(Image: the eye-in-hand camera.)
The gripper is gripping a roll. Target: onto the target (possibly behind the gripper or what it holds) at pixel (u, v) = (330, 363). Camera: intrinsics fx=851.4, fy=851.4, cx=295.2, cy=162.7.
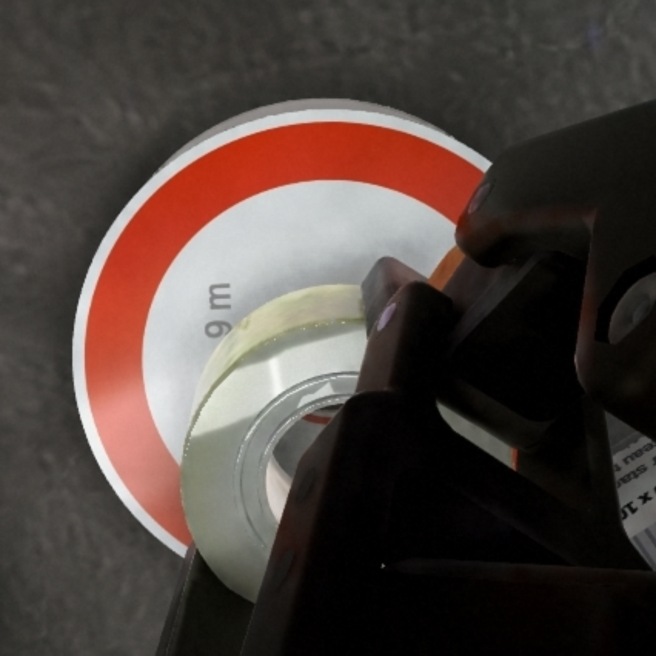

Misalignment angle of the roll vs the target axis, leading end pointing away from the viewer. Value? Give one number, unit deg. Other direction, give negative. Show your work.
If it were straight, the roll would be seen about 27° from end-on
It's seen about 27° from end-on
Its tail end leans 27 - 27 = 0°
Answer: 0
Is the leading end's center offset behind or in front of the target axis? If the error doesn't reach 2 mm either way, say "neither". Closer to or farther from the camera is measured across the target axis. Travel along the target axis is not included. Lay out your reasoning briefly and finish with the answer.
Leading end at (337, 434), target at (330, 363)
Gap along the axis ≈ 12.4 mm
Pushed straight on, it lands at (332, 404)
Its miss has a component of 41.0 px away from the viewer
Scale that way ≈ 4.86 px/mm
Offset = 41.0 / 4.86 = 8.4 mm
Answer: behind
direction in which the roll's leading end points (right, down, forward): [-0.03, -0.15, 0.99]
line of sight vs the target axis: 23 degrees
